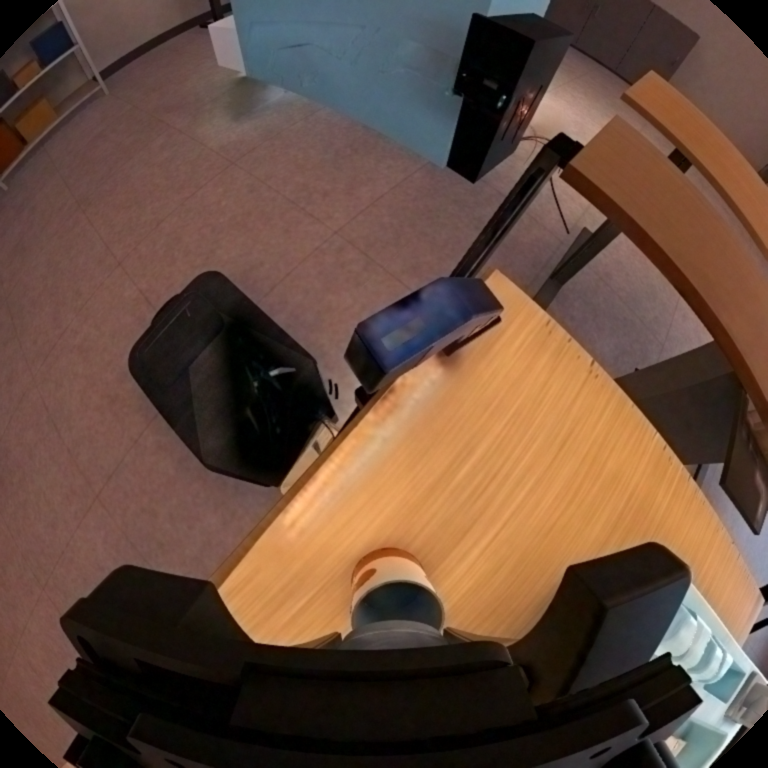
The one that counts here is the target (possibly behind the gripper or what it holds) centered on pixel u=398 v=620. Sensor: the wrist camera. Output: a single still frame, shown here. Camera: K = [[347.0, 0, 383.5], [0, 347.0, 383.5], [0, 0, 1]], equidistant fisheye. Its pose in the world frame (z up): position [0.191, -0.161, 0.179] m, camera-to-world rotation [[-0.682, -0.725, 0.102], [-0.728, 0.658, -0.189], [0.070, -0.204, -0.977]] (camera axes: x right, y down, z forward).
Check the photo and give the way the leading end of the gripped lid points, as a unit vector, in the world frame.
[0.30, -0.34, -0.89]

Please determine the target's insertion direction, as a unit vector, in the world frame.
[0.00, 0.00, -1.00]

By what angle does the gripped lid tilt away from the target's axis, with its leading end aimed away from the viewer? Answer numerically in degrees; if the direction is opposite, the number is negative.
-26

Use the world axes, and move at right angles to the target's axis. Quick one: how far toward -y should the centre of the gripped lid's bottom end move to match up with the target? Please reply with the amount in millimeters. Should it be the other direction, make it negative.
3.6

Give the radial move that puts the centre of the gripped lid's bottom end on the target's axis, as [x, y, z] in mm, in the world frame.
[-3.4, -3.6, 0.0]

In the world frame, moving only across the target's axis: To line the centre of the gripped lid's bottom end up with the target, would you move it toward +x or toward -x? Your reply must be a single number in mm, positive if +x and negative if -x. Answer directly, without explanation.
-3.4

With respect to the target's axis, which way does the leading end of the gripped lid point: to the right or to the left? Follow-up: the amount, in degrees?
7 degrees right

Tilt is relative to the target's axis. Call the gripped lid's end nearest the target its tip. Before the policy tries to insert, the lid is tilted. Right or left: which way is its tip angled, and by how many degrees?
Right, 7 degrees
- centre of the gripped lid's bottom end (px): (392, 647)
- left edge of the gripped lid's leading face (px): (342, 650)
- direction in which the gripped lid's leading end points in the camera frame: [-0.02, -0.26, 0.97]
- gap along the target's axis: 24.9 mm
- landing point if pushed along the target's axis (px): (387, 621)
